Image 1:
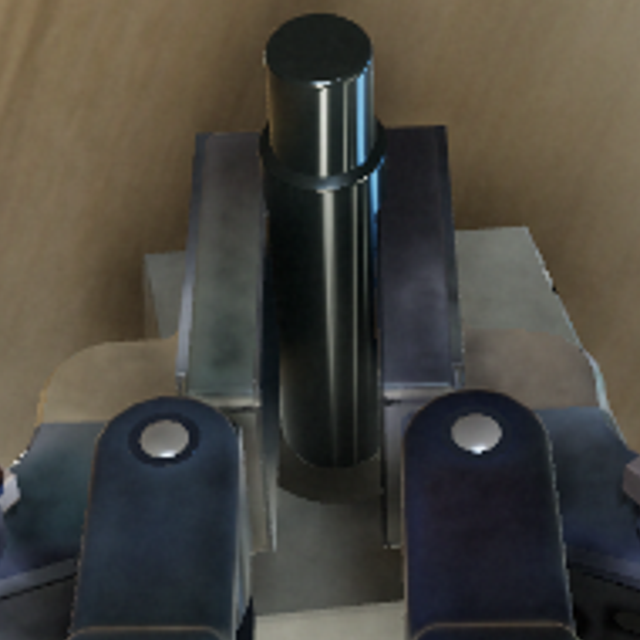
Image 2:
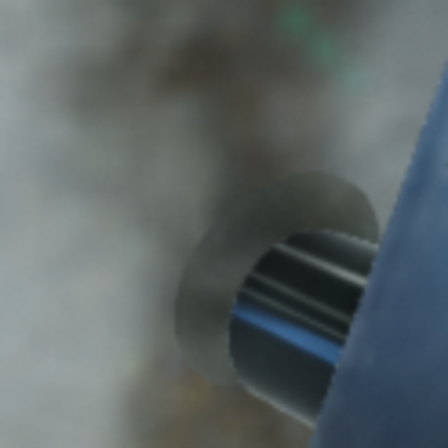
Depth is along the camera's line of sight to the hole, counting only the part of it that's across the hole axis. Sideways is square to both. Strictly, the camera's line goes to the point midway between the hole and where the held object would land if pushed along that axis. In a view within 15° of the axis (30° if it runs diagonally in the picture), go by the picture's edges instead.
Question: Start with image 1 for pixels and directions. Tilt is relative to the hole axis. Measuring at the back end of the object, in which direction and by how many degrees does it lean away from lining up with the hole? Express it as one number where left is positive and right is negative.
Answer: +4°

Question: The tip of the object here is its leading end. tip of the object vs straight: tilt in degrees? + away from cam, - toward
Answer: +13°
